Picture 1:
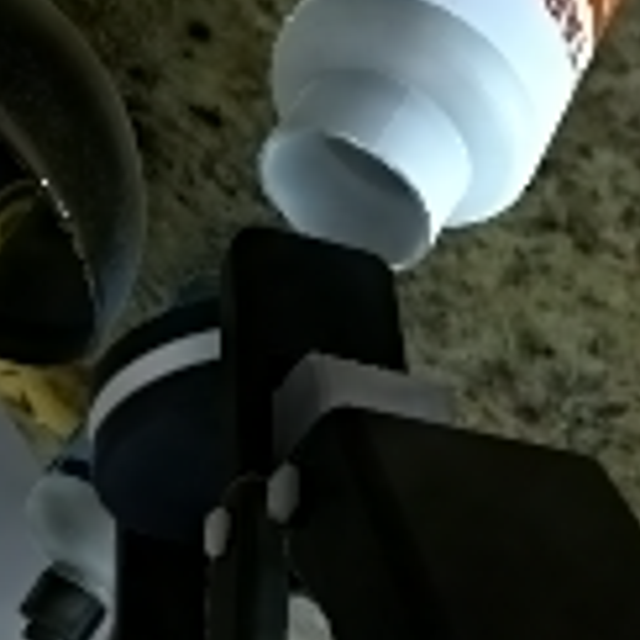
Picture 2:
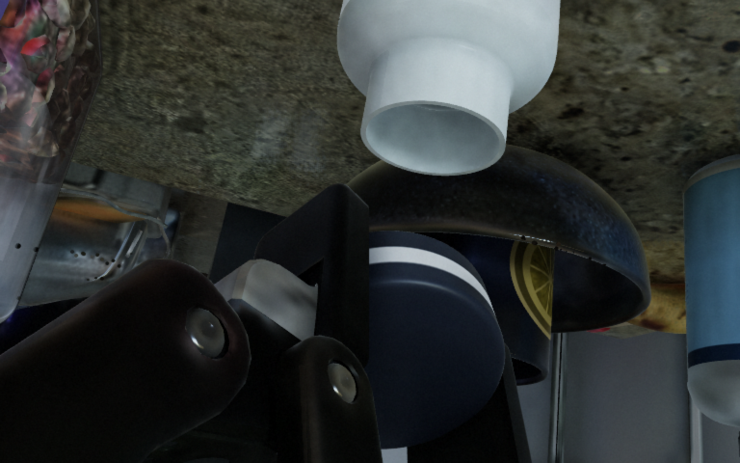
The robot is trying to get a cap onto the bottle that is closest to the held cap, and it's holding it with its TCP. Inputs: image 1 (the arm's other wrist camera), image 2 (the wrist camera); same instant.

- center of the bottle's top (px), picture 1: (342, 202)
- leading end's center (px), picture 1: (228, 386)
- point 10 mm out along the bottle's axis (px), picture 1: (315, 245)
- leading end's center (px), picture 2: (382, 319)
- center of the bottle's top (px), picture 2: (431, 141)
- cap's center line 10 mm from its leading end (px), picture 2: (387, 356)
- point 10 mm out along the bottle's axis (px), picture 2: (426, 182)
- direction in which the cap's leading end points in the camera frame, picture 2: [-0.07, -0.53, 0.84]
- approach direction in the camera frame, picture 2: [0.15, -0.92, 0.36]
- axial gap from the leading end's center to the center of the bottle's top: 0.0419 m
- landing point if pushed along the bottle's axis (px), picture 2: (412, 126)
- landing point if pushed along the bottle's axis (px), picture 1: (360, 181)
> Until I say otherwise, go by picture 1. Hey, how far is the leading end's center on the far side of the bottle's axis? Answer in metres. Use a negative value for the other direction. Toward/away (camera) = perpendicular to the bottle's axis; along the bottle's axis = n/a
-0.0071
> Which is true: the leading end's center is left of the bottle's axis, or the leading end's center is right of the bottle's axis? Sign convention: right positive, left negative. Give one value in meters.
0.0005
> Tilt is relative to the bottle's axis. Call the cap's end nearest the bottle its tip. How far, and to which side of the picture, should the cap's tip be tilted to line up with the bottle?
34° to the right
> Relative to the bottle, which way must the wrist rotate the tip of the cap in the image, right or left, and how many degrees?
Right, 34 degrees
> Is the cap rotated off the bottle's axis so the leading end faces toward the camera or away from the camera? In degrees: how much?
away, 19°
